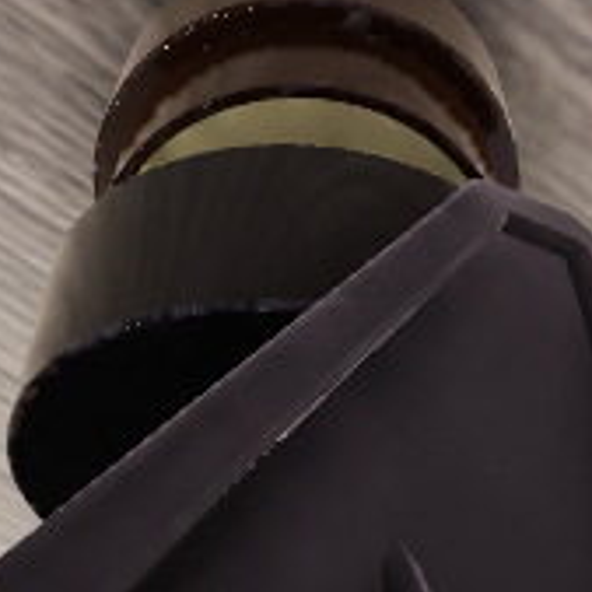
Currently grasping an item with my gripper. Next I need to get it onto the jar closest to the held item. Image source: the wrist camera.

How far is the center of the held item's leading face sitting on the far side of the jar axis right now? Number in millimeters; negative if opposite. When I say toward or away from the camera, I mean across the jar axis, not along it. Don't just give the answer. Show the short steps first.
Leading end at (298, 319), jar at (301, 269)
Gap along the axis ≈ 7.3 mm
Pushed straight on, it lands at (301, 270)
Its miss has a component of 0.7 px farther from the camera
Scale that way ≈ 8.63 px/mm
Offset = 0.7 / 8.63 = 0.1 mm
Answer: +0.1
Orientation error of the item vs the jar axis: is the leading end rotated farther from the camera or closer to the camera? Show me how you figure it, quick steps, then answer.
If it were straight, the item would be seen about 38° from end-on
It's seen about 54° from end-on
Its back end leans 54 - 38 = 16° farther from the camera, so its leading end points closer to the camera
Answer: Closer
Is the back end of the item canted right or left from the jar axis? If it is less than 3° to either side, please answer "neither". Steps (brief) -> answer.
Leading end at (298, 319)
10 mm back along its center line: (291, 419)
If it were straight, that would be at (293, 397)
The difference has a component of 0.2 px left
At about 12.05 px/mm, that's 0.2 / 12.05 = 0.0 mm
Its back end leans asin(0.0 / 10) = 0° that way
Answer: neither
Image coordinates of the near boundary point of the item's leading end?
(308, 142)
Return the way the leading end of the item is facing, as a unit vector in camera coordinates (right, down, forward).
[0.04, -0.61, 0.79]
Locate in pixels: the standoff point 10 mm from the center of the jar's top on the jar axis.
(297, 338)
